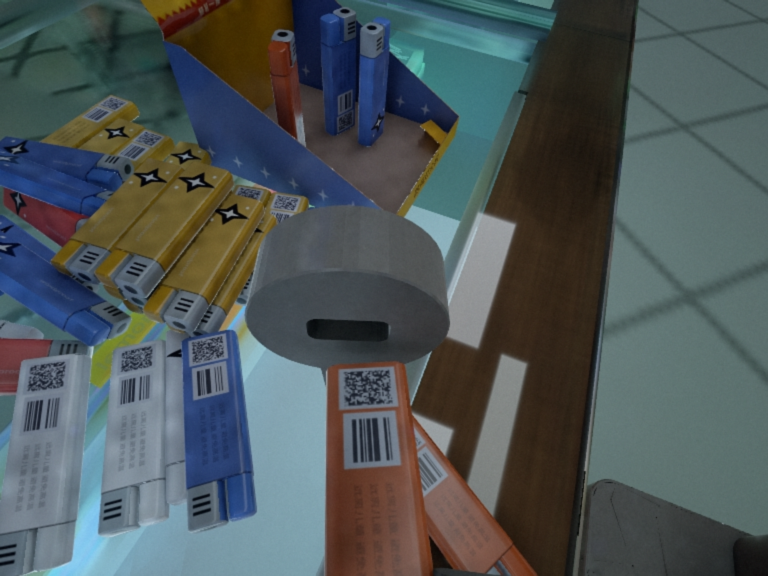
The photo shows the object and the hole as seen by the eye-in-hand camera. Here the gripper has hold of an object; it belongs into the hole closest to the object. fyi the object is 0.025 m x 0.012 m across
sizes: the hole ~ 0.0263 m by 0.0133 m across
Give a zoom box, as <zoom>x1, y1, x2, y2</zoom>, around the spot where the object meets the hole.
<zoom>160, 186, 550, 576</zoom>
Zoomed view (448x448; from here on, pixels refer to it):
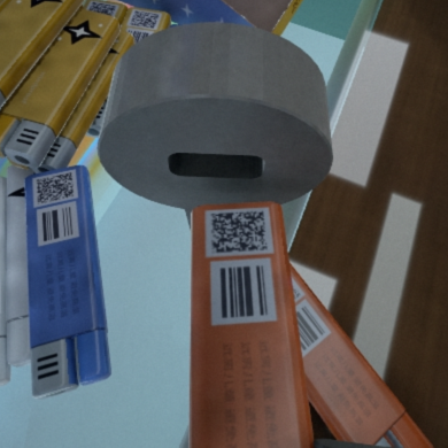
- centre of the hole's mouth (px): (216, 166)
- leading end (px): (236, 213)
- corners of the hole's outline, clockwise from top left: (166, 152), (266, 156), (261, 179), (170, 175)
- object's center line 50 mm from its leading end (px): (250, 421)
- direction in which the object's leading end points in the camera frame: [-0.08, -0.73, 0.68]
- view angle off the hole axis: 61 degrees
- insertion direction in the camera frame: [0.00, -0.82, 0.57]
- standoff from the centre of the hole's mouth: 10.2 mm
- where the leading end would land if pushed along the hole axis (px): (237, 181)
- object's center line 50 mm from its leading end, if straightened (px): (231, 426)

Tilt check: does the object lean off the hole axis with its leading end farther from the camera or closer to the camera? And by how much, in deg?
farther, 8 degrees

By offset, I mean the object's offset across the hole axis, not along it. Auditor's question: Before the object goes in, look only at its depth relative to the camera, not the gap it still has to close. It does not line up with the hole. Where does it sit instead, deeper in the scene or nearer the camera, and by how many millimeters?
Deeper in the scene, 8.5 mm

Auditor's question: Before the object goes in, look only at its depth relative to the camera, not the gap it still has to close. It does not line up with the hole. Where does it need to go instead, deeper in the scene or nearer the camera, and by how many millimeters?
Nearer the camera, 8.5 mm

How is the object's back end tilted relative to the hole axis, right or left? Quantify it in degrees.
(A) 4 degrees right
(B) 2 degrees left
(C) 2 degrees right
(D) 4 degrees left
A

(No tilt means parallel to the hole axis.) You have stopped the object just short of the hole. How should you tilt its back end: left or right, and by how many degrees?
Left, 4°

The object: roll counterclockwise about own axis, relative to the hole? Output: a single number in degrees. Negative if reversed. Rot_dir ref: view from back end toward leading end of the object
2
